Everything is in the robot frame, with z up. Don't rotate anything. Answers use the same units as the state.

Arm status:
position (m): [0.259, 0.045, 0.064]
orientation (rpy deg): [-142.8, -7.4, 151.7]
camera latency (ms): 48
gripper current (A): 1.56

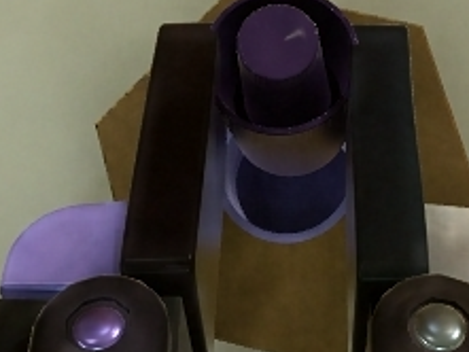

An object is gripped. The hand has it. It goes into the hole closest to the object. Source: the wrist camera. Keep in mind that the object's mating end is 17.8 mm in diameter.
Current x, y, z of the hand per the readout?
[0.259, 0.045, 0.064]

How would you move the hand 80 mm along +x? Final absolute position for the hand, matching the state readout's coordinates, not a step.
[0.339, 0.045, 0.064]
